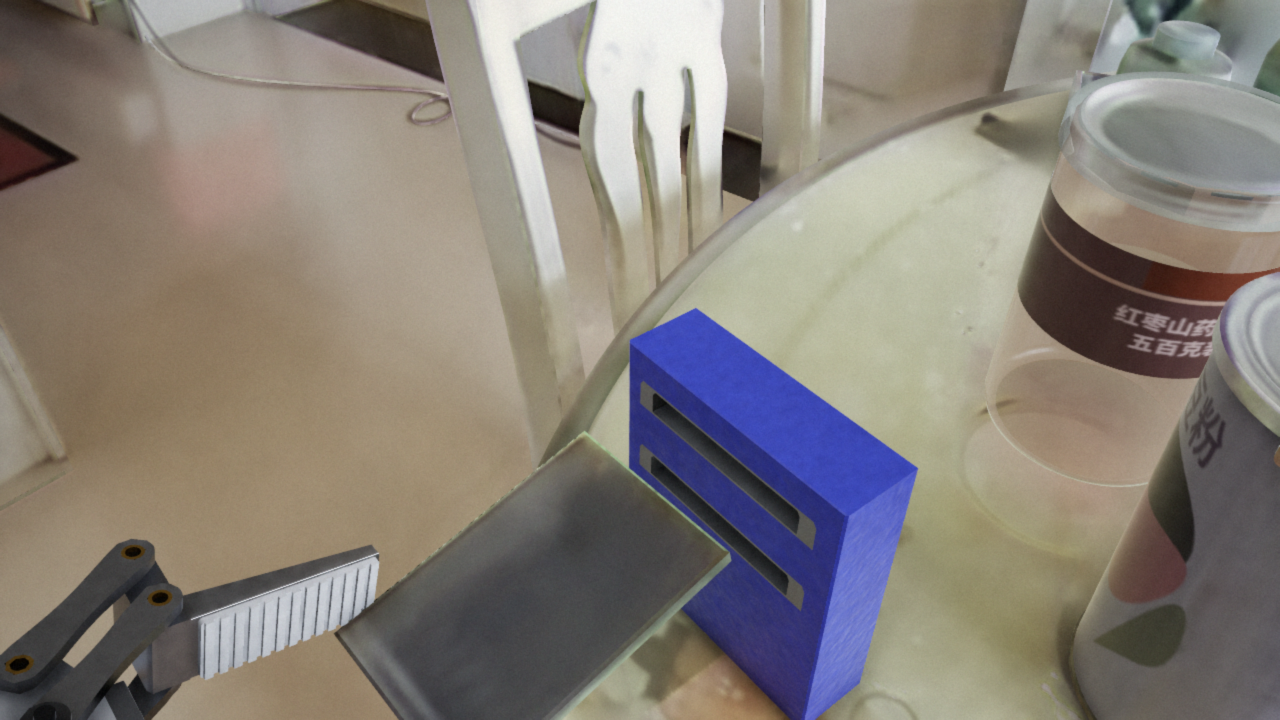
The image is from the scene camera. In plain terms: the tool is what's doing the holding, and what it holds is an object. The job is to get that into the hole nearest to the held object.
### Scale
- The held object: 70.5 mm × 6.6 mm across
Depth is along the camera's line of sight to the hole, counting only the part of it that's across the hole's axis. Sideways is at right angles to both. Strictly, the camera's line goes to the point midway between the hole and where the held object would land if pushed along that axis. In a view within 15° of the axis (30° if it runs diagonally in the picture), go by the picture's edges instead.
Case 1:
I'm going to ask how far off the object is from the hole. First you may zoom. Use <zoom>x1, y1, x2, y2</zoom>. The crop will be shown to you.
<zoom>210, 0, 930, 720</zoom>
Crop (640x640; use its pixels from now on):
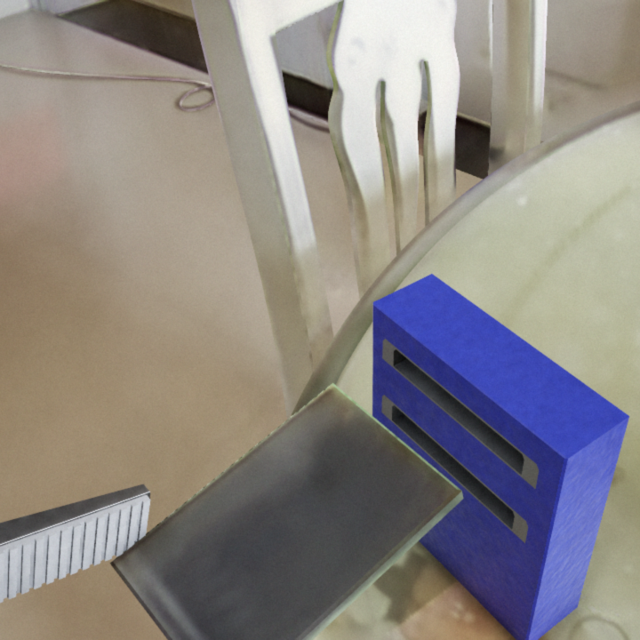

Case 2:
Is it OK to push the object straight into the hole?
No. Swing the object's tail end 10° toward the top of the picture and 9° to the near side, pivoting on its leading end. Shift the object 2 mm toward the bottom of the picture. Then slide it straight in.
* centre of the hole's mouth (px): (454, 407)
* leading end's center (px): (394, 436)
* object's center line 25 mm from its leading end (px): (343, 480)
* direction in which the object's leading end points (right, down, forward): [0.73, -0.58, 0.36]
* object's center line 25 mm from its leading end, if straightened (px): (339, 468)
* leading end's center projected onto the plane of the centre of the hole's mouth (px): (452, 402)
